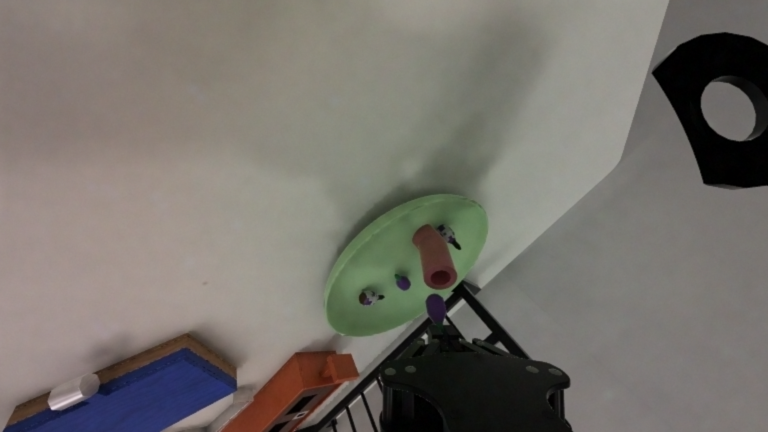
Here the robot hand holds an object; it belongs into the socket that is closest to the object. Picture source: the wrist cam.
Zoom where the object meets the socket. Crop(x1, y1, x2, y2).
crop(380, 250, 480, 350)
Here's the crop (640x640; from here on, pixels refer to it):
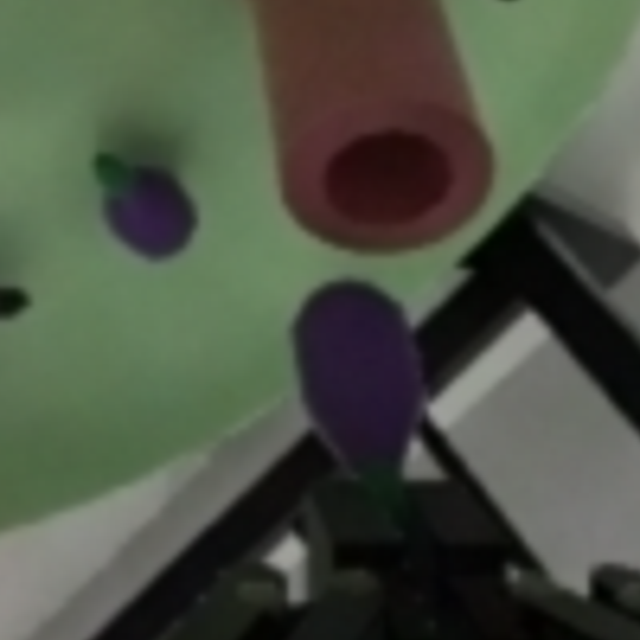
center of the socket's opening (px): (387, 179)
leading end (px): (344, 302)
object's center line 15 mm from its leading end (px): (366, 408)
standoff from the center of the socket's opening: 11.2 mm
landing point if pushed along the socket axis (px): (331, 237)
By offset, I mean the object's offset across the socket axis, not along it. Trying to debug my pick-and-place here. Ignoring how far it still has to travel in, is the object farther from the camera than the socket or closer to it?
Farther
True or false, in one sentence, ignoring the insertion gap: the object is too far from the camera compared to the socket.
True, it is too far from the camera.
